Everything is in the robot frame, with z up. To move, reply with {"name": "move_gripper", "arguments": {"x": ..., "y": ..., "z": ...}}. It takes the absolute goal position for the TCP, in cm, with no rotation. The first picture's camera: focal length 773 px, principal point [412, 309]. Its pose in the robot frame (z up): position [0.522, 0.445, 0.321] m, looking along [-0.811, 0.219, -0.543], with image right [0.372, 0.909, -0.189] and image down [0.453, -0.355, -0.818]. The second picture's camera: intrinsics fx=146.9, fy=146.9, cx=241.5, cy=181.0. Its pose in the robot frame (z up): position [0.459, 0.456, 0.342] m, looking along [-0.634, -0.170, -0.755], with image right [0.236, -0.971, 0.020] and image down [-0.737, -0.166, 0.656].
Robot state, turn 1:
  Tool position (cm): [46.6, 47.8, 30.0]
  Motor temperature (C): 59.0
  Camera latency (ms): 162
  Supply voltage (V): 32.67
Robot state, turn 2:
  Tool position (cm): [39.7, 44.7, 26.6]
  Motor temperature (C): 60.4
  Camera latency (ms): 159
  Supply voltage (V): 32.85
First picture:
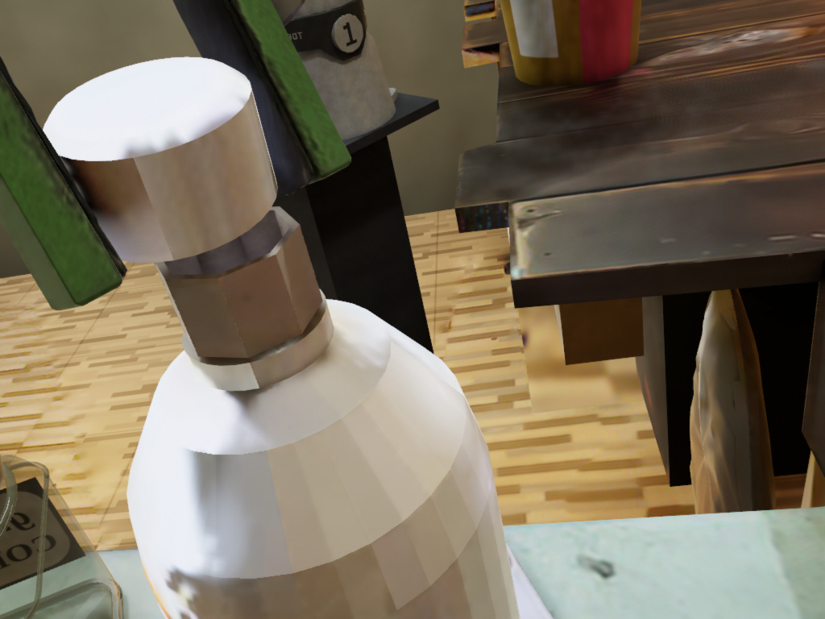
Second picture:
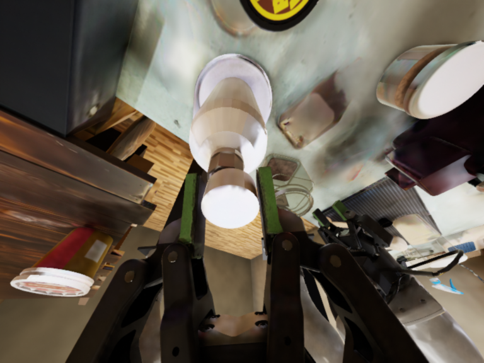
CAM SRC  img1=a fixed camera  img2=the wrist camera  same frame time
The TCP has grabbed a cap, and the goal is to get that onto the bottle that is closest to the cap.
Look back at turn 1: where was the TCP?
[46.6, 47.8, 30.0]
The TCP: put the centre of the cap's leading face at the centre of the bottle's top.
{"name": "move_gripper", "arguments": {"x": 39.6, "y": 45.2, "z": 25.7}}
